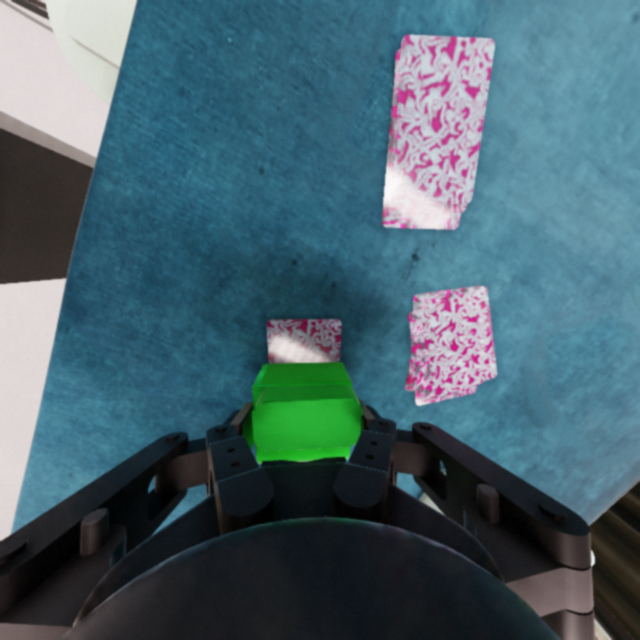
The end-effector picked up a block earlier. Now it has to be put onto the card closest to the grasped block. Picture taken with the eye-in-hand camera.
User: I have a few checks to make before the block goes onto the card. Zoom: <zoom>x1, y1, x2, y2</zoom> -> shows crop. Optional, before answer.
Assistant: <zoom>170, 280, 400, 510</zoom>
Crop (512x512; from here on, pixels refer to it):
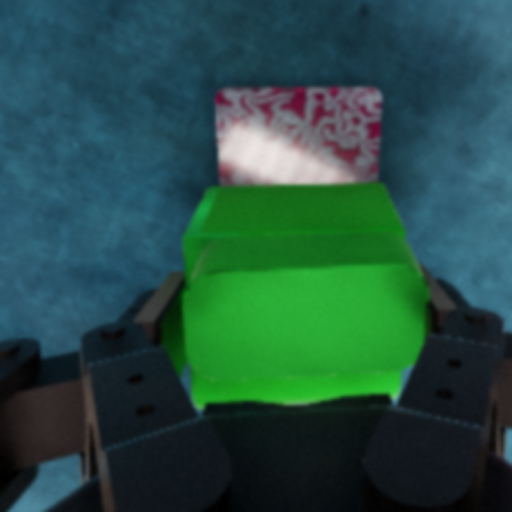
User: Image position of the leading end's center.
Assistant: x=298, y=267
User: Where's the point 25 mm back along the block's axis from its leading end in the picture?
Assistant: x=297, y=311
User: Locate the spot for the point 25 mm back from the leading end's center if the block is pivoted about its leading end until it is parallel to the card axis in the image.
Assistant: x=299, y=318
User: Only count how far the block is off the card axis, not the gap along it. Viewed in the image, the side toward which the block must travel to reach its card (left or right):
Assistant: Right
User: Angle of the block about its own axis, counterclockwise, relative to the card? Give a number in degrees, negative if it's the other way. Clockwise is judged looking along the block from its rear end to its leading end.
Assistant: 0.6
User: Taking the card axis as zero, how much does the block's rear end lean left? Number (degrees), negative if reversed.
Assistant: 1.0
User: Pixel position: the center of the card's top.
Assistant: x=299, y=202
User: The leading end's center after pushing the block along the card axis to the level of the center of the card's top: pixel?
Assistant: x=297, y=250
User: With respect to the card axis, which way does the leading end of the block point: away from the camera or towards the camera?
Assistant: away
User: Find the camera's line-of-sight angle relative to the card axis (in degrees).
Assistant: 29.3
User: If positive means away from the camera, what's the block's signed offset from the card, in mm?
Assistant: +20.4 mm
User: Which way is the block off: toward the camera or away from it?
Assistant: Away from the camera, 20.4 mm.
